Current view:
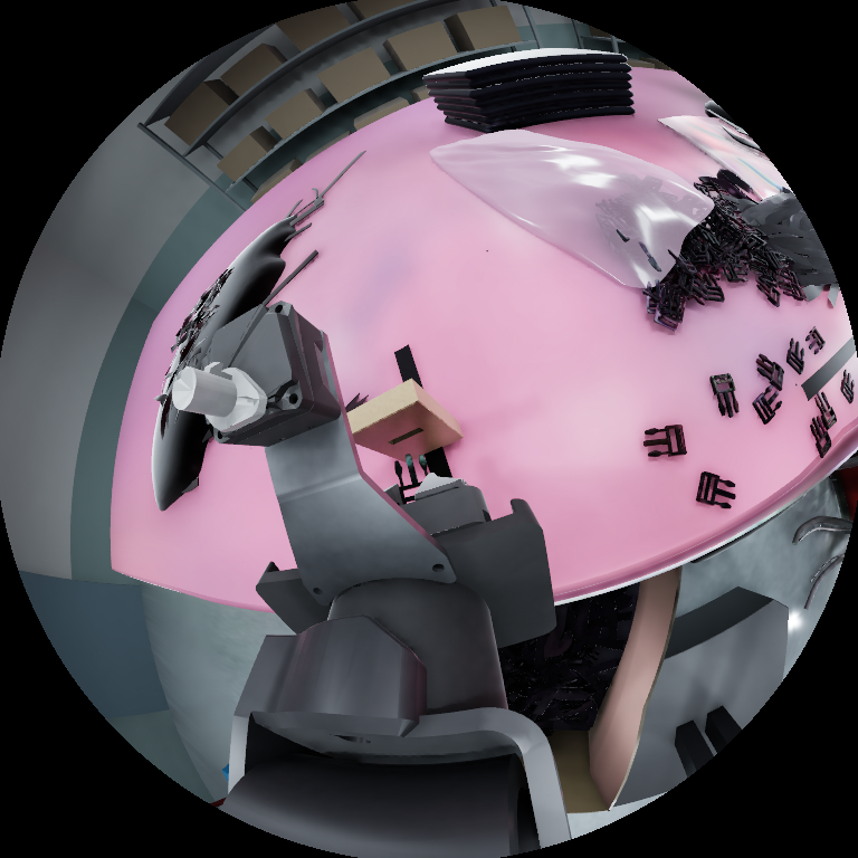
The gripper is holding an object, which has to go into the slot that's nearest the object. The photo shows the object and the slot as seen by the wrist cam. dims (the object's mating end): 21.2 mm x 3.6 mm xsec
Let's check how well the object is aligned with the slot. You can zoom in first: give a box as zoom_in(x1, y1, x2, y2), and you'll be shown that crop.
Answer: zoom_in(330, 400, 450, 520)
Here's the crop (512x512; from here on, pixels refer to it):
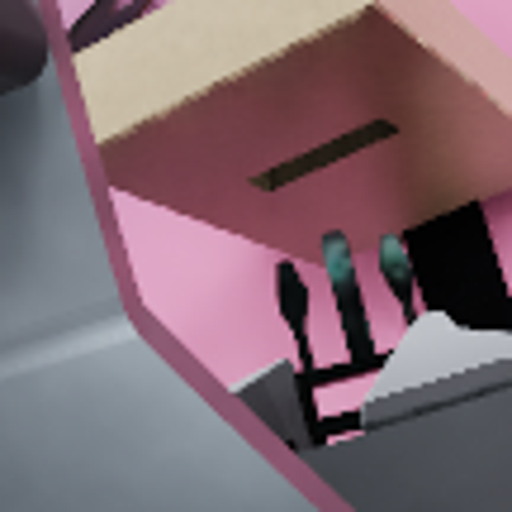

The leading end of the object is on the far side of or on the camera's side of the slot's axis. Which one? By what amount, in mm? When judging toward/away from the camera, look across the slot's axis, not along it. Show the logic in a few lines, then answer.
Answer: Leading end at (331, 234), slot at (322, 156)
Gap along the axis ≈ 13.3 mm
Pushed straight in, it lands at (310, 157)
Its miss has a component of 1.7 px towards the camera
Scale that way ≈ 2.5 px/mm
Offset = 1.7 / 2.5 = 0.7 mm
Answer: 0.7 mm to the camera's side

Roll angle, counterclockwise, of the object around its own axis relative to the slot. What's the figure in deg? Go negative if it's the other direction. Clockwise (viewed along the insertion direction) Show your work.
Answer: Across its leading end, its midline runs from (318, 237) to (344, 231)
Matched to the slot, that would run from (320, 239) to (343, 229)
So it's rolled about 24° clockwise
Answer: -24

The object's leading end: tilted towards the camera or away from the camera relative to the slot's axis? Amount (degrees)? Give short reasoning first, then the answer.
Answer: If it were straight, the object would be seen about 70° from end-on
It's seen about 71° from end-on
Its back end leans 71 - 70 = 1° away from the camera, so its leading end points towards the camera
Answer: 1° towards
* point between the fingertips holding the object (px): (371, 374)
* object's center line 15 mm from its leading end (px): (355, 325)
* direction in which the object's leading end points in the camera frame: [-0.26, -0.88, 0.39]
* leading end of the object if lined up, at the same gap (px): (343, 232)
